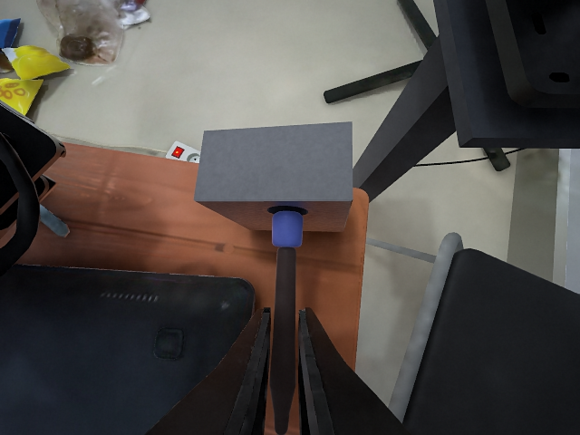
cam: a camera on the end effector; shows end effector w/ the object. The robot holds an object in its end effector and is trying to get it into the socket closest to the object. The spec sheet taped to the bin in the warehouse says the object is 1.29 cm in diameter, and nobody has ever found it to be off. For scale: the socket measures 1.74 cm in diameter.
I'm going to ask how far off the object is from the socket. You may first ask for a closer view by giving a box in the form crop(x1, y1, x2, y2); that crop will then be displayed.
crop(220, 170, 370, 320)
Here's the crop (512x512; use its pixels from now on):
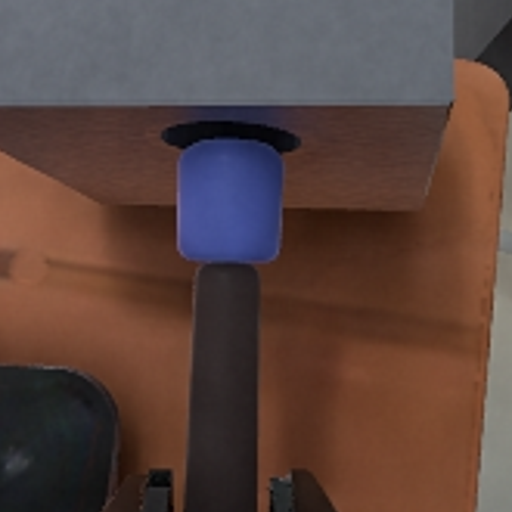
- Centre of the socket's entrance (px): (230, 140)
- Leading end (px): (232, 144)
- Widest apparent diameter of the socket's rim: 141 px
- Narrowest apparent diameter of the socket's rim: 35 px
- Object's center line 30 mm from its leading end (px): (224, 393)
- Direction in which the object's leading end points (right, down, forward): [0.03, -0.99, 0.15]
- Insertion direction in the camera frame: [0.05, -0.97, 0.22]
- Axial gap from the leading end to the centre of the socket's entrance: 0.3 mm
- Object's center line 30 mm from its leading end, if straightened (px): (218, 395)
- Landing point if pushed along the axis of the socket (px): (232, 141)

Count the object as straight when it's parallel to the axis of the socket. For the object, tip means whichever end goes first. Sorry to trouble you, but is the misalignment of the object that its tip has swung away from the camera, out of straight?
No

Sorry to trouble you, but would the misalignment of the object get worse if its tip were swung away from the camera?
No

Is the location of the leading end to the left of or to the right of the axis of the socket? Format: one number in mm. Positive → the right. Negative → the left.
0.2

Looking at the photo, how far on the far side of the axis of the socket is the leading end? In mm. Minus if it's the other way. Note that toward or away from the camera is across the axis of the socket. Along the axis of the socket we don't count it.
0.5
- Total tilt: 5°
